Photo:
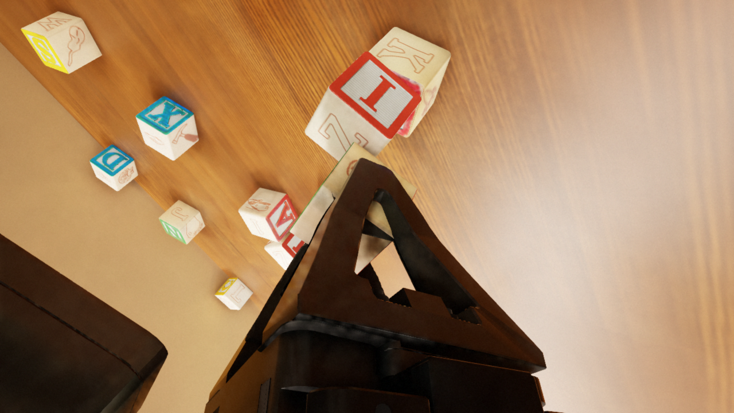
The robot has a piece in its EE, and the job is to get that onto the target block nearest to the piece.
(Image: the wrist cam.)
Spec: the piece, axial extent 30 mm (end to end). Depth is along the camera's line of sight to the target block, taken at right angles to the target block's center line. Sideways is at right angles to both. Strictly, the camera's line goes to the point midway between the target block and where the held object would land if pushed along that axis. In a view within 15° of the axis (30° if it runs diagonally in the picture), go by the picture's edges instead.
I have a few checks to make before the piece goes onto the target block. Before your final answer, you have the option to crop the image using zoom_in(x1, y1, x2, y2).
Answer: zoom_in(250, 0, 530, 280)
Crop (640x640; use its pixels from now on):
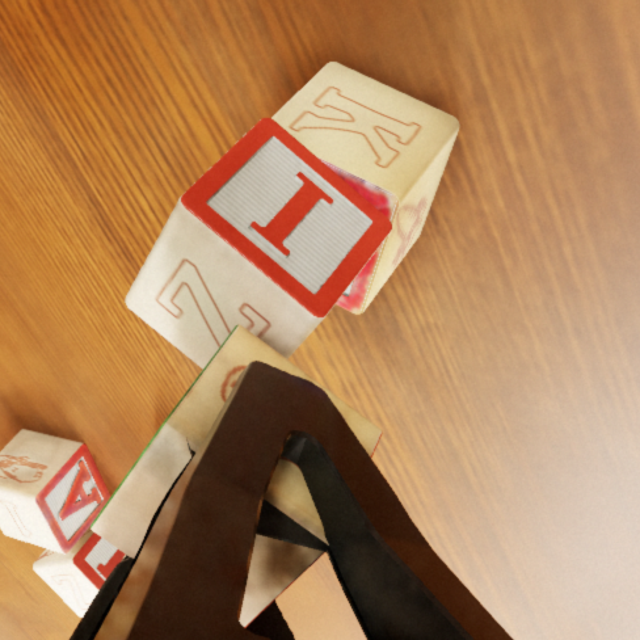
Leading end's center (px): (269, 427)
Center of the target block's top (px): (214, 311)
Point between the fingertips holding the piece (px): (240, 443)
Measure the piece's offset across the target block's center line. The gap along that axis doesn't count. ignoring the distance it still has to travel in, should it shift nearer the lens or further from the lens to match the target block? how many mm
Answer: nearer the lens, 7.5 mm
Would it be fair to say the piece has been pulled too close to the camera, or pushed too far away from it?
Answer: pushed
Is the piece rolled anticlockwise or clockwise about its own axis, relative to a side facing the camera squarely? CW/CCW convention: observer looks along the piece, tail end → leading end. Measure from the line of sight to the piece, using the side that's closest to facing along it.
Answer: Clockwise
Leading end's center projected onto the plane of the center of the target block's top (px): (285, 405)
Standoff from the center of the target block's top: 6.1 mm
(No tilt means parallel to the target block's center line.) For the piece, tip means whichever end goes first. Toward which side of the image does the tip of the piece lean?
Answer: Left
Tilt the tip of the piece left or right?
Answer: Right
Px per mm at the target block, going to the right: 5.9
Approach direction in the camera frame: [0.48, -0.67, 0.56]
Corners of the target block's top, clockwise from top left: (177, 199), (321, 320), (245, 406), (120, 304)
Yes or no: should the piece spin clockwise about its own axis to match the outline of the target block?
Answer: Yes
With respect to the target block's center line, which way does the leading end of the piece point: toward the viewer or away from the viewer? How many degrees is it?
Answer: Away, 14 degrees
